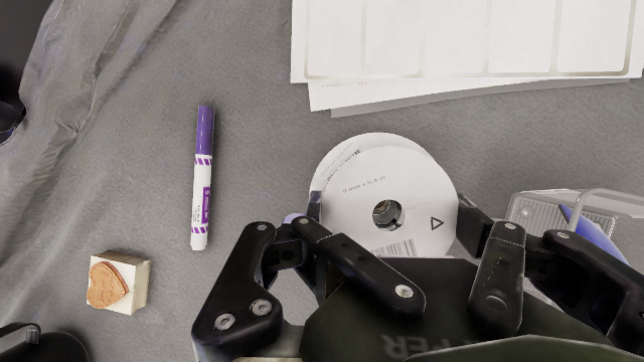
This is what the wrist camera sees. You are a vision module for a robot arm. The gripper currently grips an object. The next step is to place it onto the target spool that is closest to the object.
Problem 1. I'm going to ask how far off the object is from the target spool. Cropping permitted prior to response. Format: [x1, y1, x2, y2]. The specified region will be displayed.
[220, 60, 490, 330]
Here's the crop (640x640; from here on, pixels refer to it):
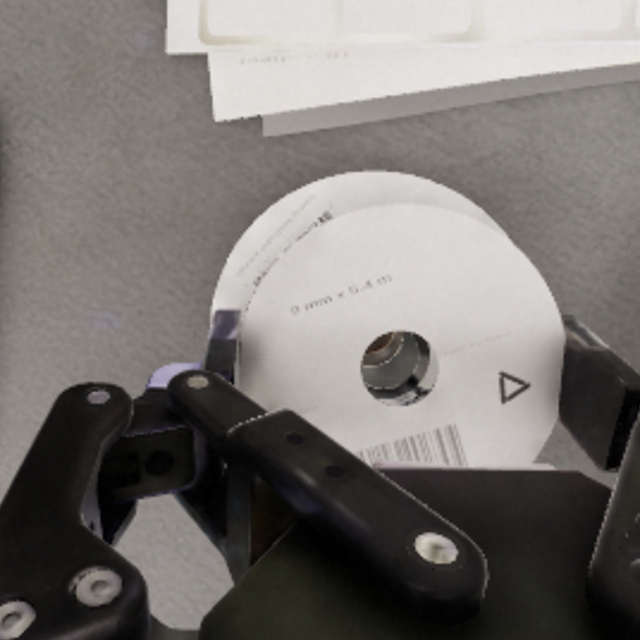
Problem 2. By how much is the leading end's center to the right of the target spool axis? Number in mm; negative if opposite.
3
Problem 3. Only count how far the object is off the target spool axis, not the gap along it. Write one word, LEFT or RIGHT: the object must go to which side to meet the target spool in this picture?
LEFT
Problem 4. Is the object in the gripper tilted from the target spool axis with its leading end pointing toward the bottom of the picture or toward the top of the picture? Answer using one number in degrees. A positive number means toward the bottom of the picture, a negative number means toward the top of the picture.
-2
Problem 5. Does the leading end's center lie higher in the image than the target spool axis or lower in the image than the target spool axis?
Lower
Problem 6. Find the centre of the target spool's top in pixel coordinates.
[369, 334]
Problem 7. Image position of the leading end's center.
[383, 354]
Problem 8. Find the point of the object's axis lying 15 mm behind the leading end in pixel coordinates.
[395, 367]
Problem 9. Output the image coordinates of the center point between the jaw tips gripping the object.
[382, 328]
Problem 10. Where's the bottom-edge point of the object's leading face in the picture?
[380, 493]
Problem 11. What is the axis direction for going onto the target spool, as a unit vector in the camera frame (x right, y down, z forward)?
[0.13, -0.06, 0.99]
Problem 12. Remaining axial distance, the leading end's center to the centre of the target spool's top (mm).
Can't tell exactly when looking along the axis: probably 4 to 24 mm. A look from the side would settle it.
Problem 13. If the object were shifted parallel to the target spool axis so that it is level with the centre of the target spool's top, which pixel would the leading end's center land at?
[379, 347]
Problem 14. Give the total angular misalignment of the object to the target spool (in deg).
6 degrees
